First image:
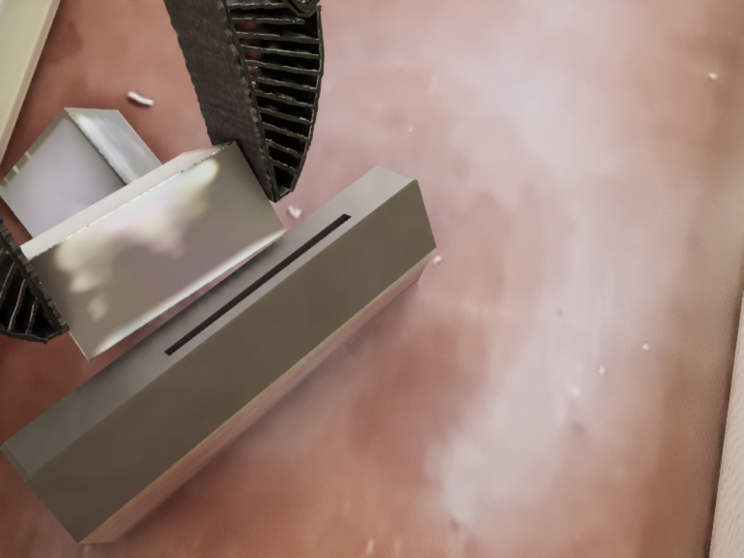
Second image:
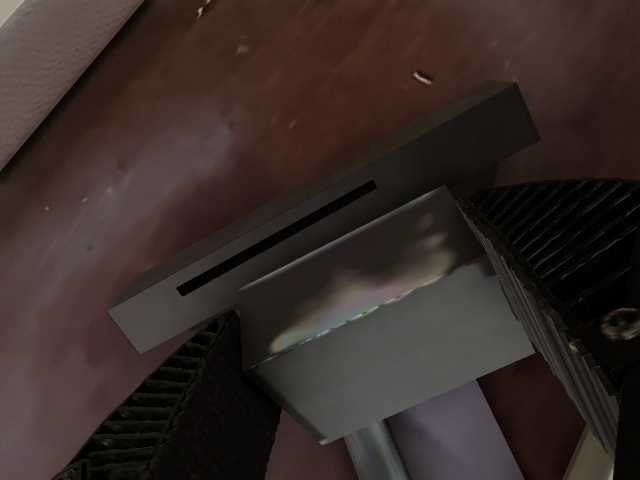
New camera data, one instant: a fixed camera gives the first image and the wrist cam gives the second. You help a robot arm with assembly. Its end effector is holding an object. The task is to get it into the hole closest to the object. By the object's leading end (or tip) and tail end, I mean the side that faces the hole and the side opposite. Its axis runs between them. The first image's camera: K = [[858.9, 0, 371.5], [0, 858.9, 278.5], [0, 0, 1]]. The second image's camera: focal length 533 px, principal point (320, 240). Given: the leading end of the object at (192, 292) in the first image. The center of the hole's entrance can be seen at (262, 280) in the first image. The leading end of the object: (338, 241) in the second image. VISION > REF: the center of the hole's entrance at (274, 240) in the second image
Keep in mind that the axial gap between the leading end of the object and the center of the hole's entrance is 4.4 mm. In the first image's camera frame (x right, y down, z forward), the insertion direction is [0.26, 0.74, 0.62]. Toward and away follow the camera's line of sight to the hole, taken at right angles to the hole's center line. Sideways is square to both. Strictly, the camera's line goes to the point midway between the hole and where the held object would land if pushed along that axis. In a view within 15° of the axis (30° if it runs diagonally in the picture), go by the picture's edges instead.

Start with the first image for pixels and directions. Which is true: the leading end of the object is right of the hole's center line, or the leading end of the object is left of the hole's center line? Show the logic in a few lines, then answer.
Leading end at (192, 292), hole at (262, 280)
Gap along the axis ≈ 4.4 mm
Pushed straight in, it lands at (199, 305)
Its miss has a component of 66.8 px left
Scale that way ≈ 4.17 px/mm
Offset = 66.8 / 4.17 = 16.0 mm
Final answer: left
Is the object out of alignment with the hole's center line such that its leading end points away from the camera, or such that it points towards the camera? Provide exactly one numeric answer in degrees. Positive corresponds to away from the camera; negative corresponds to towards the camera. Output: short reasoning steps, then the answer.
If it were straight, the object would be seen about 56° from end-on
It's seen about 77° from end-on
Its tail end leans 77 - 56 = 21° away from the camera, so its leading end points towards the camera
Final answer: -21
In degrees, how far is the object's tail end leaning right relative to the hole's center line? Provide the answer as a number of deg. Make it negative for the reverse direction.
-3
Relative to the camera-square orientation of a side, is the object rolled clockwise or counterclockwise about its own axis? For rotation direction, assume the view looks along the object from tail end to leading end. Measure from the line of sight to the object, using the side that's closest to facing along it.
counterclockwise
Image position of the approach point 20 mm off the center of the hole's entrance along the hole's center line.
(232, 215)
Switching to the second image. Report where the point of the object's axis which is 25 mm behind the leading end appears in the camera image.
(357, 314)
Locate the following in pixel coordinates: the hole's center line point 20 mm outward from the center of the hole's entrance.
(267, 268)
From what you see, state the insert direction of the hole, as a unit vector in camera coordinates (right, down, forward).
[-0.01, -0.31, 0.95]
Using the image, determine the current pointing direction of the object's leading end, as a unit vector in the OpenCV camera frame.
[-0.13, -0.61, 0.78]
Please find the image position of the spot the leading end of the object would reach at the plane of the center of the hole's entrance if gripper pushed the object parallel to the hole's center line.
(337, 235)
